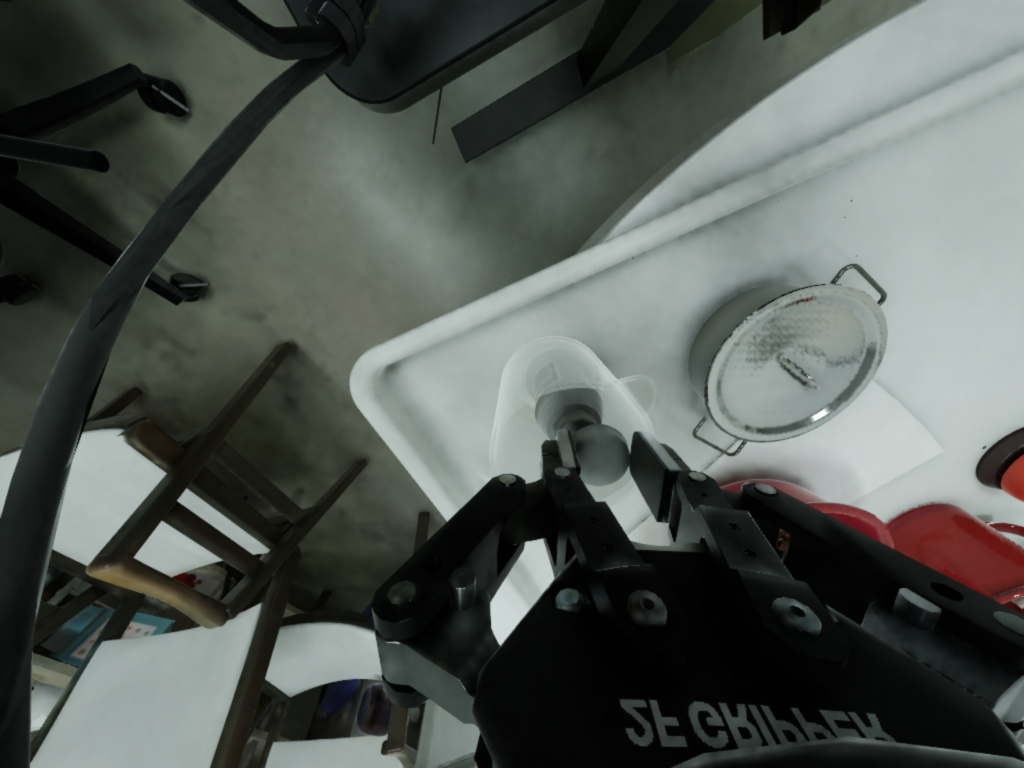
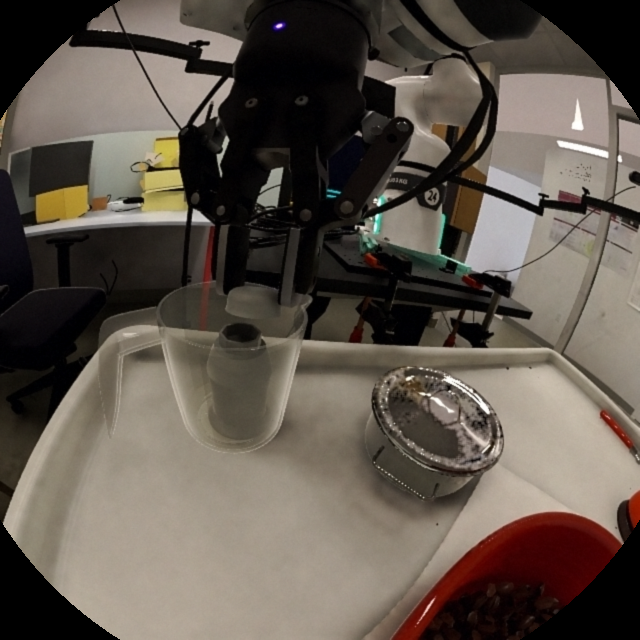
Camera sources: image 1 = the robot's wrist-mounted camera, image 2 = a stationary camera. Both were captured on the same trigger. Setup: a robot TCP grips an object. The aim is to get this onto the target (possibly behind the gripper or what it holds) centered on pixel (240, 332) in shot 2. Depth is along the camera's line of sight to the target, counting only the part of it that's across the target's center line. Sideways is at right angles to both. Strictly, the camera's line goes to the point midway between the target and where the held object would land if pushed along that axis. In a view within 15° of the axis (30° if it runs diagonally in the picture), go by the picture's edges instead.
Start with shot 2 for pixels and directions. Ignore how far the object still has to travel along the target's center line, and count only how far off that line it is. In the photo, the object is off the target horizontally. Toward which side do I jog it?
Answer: The left side
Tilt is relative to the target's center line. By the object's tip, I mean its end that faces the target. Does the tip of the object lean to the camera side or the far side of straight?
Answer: It leans to the camera side, by 11°.
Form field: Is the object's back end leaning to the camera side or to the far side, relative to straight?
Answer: The back end leans 11° to the far side.
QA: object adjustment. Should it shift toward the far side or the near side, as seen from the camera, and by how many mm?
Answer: Far side, 2.0 mm
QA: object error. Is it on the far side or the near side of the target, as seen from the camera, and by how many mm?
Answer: Near side, 2.0 mm
